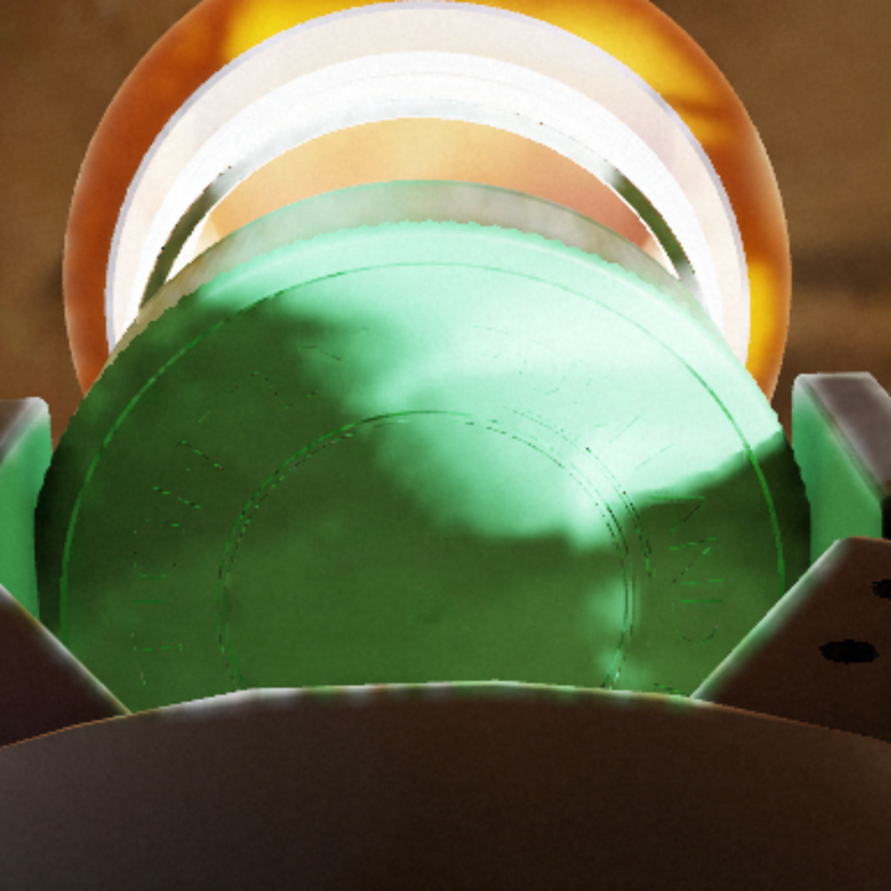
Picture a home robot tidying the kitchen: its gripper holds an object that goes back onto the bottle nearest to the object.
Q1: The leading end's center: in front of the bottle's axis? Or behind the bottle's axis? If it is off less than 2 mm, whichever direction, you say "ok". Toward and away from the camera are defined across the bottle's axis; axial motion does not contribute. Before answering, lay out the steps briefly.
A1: Leading end at (424, 521), bottle at (426, 394)
Gap along the axis ≈ 10.8 mm
Pushed straight on, it lands at (425, 486)
Its miss has a component of 92.1 px away from the viewer
Scale that way ≈ 9.36 px/mm
Offset = 92.1 / 9.36 = 9.8 mm
So: Behind
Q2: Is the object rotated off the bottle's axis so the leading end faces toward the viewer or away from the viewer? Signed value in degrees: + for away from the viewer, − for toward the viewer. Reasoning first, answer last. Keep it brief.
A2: If it were straight, the object would be seen about 20° from end-on
It's seen about 23° from end-on
Its rear end leans 23 - 20 = 3° away from the viewer, so its leading end points toward the viewer
So: -3
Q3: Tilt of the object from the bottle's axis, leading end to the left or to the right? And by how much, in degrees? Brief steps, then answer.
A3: Leading end at (424, 521)
10 mm back along its center line: (425, 564)
If it were straight, that would be at (423, 558)
The difference has a component of 2.6 px to the right
At about 10.83 px/mm, that's 2.6 / 10.83 = 0.2 mm
Its rear end leans asin(0.2 / 10) = 1° that way, so its leading end points to the left
So: Left, 1 deg
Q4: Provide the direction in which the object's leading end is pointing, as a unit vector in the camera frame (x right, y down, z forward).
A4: [-0.07, -0.25, 0.97]
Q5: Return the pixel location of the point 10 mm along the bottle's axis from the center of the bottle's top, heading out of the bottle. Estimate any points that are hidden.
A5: (424, 422)
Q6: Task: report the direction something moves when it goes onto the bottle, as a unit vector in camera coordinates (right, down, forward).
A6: [-0.04, -0.18, 0.98]
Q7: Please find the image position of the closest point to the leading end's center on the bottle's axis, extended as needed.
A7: (424, 424)
